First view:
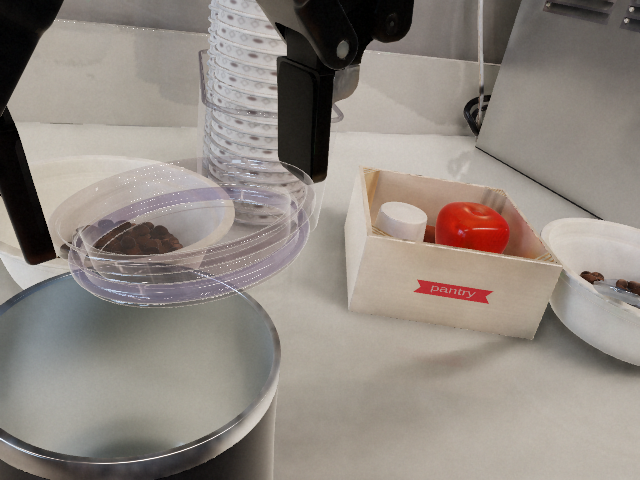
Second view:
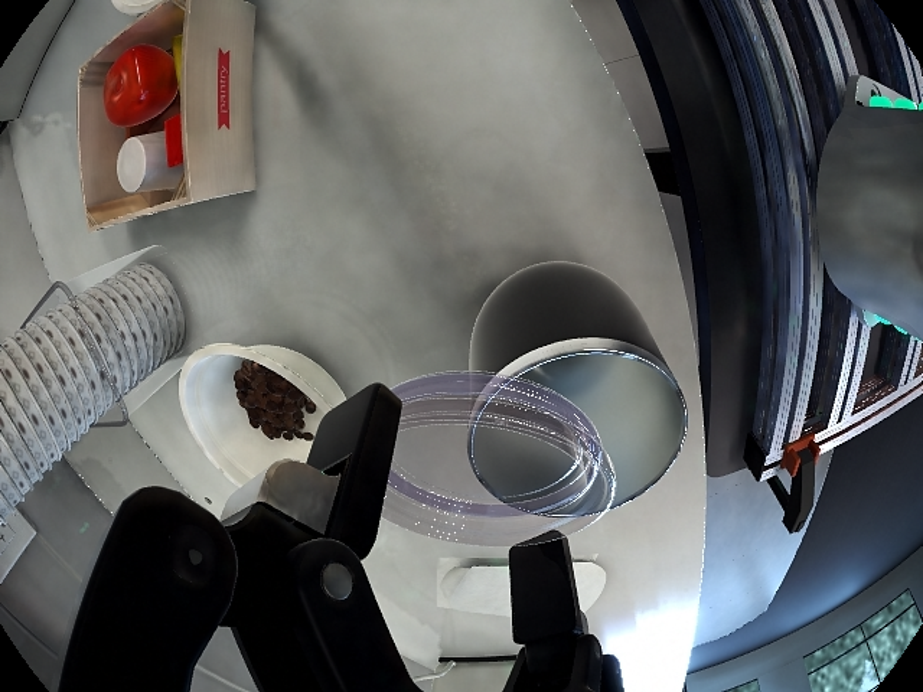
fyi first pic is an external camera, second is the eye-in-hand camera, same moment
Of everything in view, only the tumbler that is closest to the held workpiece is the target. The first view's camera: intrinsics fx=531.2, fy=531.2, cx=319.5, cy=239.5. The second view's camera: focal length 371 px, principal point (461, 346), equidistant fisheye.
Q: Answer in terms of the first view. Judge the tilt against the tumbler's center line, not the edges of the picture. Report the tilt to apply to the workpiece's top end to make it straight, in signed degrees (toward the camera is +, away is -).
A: +5°
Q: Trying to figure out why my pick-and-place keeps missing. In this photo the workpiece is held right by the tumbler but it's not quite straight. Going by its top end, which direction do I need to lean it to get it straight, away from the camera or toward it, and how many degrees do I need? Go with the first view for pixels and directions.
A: Toward the camera, 5°
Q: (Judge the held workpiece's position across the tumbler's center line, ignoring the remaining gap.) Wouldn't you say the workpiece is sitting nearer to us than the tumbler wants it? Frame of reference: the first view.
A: No
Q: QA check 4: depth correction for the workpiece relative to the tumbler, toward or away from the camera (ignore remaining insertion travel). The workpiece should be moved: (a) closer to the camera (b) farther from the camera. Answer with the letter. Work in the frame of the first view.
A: a
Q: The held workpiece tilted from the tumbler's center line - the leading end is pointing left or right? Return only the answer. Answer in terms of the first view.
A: Right
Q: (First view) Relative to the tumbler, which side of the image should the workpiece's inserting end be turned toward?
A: Left
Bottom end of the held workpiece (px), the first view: (195, 246)
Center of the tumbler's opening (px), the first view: (135, 339)
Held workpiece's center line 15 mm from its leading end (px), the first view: (187, 203)
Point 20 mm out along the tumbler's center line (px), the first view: (135, 276)
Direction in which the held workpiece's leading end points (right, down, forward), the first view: [0.06, 0.89, 0.45]
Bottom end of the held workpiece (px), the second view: (479, 451)
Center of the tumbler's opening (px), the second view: (581, 450)
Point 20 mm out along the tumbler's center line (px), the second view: (589, 494)
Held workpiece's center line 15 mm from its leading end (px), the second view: (473, 494)
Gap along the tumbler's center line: 0.011 m
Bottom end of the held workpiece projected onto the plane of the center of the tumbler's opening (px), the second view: (482, 428)
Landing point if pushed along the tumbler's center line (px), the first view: (193, 275)
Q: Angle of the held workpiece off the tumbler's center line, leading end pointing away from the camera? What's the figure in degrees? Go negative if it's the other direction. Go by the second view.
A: -13
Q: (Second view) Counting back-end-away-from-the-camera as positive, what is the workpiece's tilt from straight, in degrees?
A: 13 degrees
